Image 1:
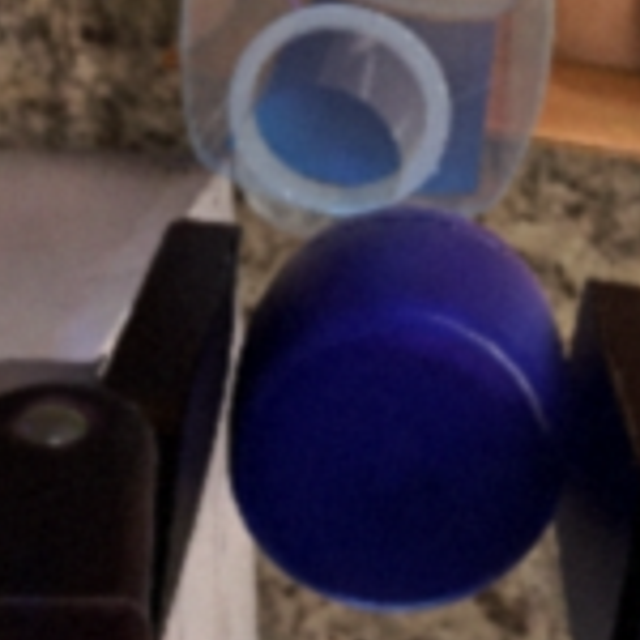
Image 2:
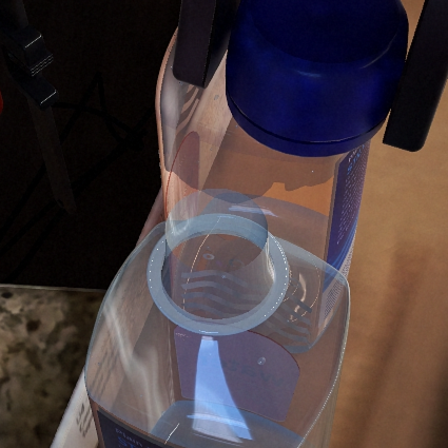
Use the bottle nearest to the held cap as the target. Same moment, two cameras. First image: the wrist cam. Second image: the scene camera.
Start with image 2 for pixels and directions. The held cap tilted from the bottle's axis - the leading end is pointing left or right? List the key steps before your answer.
Leading end at [305, 98]
20 mm back along its center line: [322, 19]
If it were straight, that would be at [312, 24]
The difference has a component of 10.4 px right
At about 5.91 px/mm, that's 10.4 / 5.91 = 1.8 mm
Its tail end leans asin(1.8 / 20) = 5° that way, so its leading end points left
Answer: left

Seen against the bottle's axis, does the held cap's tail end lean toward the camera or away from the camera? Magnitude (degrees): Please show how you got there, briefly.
Leading end at [305, 98]
20 mm back along its center line: [322, 19]
If it were straight, that would be at [312, 24]
The difference has a component of 5.3 px away from the camera
At about 4.26 px/mm, that's 5.3 / 4.26 = 1.2 mm
Its tail end leans asin(1.2 / 20) = 3° that way, so its leading end points toward the camera
Answer: away, 3 degrees

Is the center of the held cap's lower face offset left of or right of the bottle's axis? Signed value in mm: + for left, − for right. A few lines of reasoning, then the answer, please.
Leading end at [305, 98], bottle at [216, 229]
Gap along the axis ≈ 46.3 mm
Pushed straight on, it lands at [294, 233]
Its miss has a component of 78.5 px right
Scale that way ≈ 4.58 px/mm
Offset = 78.5 / 4.58 = 17.1 mm
Answer: -17.1
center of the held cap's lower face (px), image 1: [405, 343]
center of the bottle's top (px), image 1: [316, 164]
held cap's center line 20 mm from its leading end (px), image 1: [398, 457]
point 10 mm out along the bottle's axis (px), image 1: [303, 197]
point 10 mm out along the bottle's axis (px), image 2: [215, 203]
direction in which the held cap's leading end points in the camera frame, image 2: [0.04, 0.60, 0.80]
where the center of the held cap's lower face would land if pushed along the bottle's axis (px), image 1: [442, 153]

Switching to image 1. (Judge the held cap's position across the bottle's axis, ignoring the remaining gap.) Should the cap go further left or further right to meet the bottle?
left
